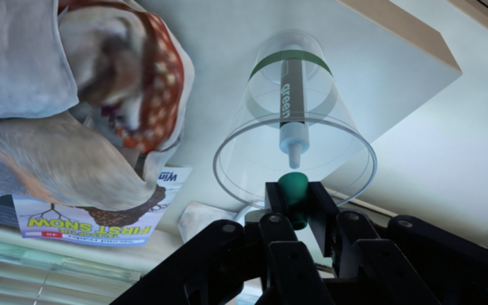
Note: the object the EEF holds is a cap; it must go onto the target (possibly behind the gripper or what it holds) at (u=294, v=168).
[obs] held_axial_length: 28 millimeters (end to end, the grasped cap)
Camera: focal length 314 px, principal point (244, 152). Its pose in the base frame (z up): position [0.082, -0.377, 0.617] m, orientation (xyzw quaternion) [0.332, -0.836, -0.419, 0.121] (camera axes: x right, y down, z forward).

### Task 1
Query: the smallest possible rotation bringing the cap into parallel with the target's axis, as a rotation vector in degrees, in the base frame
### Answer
[-6, -1, 0]

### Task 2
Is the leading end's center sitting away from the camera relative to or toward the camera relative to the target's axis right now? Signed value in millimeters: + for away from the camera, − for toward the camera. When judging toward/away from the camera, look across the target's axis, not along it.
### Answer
+1

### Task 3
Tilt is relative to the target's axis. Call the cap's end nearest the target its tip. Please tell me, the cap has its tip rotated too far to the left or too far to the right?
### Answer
Too far to the left.

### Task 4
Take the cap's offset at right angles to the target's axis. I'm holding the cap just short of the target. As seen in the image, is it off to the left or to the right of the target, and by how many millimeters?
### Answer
To the left, 2 mm

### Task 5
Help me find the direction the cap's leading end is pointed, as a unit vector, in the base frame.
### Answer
[-0.01, 0.10, -0.99]

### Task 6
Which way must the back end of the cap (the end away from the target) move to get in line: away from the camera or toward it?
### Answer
Away from the camera

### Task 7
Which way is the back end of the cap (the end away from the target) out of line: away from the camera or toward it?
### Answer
Toward it

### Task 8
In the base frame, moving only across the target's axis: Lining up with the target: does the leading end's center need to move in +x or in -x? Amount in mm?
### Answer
0 mm
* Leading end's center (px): (292, 181)
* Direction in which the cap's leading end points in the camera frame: [0.01, -0.73, 0.69]
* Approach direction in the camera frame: [0.08, -0.78, 0.62]
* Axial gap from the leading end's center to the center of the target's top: 8 mm
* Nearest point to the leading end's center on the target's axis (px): (295, 180)
